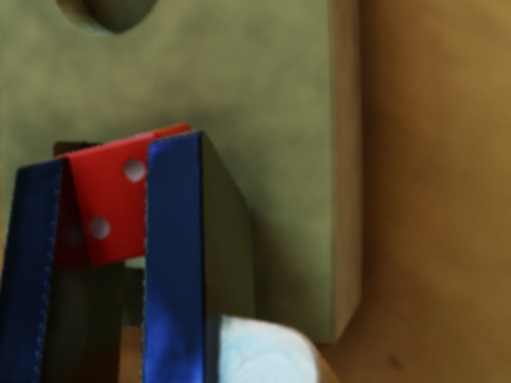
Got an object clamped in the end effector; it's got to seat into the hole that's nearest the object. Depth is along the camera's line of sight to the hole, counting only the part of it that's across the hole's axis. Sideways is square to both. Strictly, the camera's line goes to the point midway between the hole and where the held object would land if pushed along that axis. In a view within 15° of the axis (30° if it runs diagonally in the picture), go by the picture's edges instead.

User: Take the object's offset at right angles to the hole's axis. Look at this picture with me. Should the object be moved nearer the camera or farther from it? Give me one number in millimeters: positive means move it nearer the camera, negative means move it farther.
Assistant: -9.2 mm
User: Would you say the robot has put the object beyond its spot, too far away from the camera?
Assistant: No
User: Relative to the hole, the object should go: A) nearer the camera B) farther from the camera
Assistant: B
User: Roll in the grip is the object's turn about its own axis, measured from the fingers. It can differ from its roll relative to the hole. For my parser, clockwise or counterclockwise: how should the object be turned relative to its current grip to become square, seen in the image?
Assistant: clockwise
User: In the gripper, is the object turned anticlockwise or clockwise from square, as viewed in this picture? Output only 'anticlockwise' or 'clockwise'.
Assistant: anticlockwise
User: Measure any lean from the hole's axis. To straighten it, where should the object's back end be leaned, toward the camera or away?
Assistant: It should be leaned away from the camera.
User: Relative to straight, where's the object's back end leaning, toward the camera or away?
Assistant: It's leaning toward the camera.
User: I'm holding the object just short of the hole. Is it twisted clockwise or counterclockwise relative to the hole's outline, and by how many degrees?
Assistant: Counterclockwise, 15 degrees.
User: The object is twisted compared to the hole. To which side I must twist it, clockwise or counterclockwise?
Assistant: Clockwise
